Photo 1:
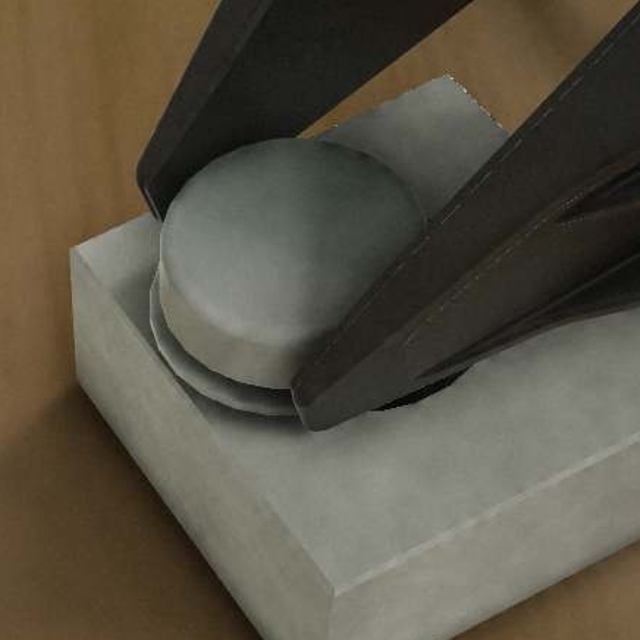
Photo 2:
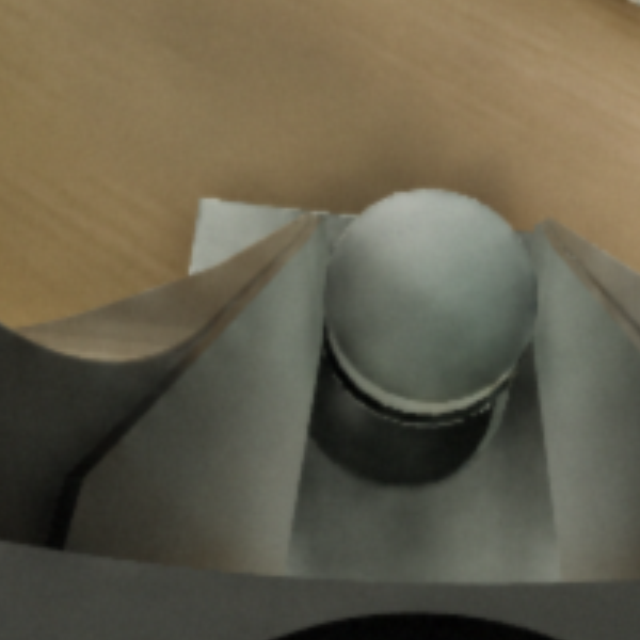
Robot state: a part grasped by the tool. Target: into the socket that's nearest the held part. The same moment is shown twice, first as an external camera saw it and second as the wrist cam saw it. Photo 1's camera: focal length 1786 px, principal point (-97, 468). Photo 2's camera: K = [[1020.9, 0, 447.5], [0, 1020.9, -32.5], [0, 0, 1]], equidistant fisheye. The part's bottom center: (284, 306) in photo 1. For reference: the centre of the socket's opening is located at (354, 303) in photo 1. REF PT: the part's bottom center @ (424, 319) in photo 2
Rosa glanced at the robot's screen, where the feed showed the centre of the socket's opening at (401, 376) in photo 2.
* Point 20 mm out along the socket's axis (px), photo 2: (423, 347)
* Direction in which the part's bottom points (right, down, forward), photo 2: [-0.12, 0.57, 0.82]
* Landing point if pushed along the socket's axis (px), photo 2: (421, 322)
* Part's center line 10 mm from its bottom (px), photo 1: (291, 253)
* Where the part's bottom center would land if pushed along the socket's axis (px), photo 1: (283, 318)
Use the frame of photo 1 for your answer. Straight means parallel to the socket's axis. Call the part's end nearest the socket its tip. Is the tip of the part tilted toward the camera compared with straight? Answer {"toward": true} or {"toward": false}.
{"toward": false}
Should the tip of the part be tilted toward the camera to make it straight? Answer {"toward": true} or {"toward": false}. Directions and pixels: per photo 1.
{"toward": true}
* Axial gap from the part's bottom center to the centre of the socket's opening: 2 mm
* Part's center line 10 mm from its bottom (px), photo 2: (431, 300)
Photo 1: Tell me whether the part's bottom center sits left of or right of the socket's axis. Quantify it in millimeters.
Left, 8 mm
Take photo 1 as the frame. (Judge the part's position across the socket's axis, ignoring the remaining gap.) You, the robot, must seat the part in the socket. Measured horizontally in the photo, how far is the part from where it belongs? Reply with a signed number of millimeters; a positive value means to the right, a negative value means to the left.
-8 mm
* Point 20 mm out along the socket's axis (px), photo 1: (371, 186)
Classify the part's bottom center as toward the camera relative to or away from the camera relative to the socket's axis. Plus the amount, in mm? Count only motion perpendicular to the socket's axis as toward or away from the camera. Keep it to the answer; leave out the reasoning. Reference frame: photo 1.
Toward, 3 mm
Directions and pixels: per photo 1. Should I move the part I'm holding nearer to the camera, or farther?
I should move it farther.
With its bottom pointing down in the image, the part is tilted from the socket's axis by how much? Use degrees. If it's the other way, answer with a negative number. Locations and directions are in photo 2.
+1
